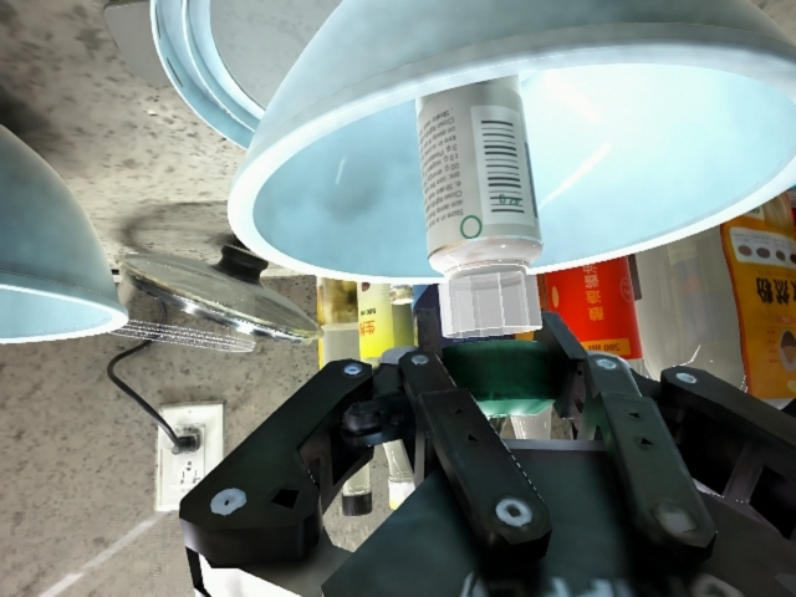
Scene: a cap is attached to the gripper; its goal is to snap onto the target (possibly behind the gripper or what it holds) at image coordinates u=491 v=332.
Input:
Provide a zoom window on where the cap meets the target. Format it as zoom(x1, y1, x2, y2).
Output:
zoom(340, 300, 540, 500)
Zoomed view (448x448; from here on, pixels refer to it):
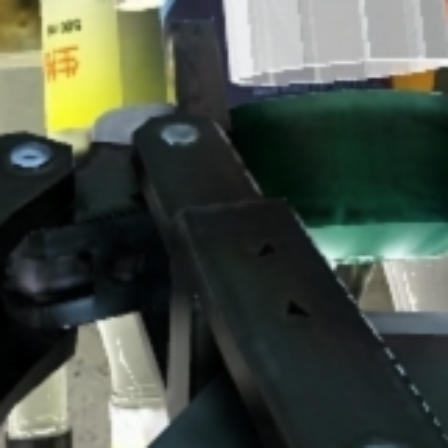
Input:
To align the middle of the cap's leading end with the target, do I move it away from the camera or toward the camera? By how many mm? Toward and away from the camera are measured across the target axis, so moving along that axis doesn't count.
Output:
Hard to tell from this view: probably between 20.0 mm toward and 2.0 mm away. A closer look or another angle would help.
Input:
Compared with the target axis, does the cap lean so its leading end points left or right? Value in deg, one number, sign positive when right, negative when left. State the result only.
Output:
-0.4
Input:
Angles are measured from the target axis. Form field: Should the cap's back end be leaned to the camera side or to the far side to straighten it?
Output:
The back end should be leaned 8.0° to the far side.
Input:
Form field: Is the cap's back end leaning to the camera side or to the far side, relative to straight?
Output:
The back end leans 8.0° to the camera side.
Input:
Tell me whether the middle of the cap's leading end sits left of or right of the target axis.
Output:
Left
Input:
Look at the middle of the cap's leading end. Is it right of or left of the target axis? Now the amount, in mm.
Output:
1.9 mm left
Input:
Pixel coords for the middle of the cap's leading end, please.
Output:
[332, 111]
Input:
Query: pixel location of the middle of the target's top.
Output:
[340, 72]
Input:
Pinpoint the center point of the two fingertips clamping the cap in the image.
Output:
[321, 72]
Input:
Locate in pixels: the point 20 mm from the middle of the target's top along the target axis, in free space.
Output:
[354, 202]
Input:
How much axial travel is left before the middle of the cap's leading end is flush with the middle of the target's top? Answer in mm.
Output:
5.9 mm
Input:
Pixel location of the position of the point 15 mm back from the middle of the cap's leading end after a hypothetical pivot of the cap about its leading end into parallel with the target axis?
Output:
[342, 208]
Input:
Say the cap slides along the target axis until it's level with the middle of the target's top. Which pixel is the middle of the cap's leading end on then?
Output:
[328, 74]
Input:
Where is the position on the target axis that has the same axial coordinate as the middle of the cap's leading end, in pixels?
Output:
[344, 110]
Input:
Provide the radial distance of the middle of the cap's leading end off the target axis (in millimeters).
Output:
2.8
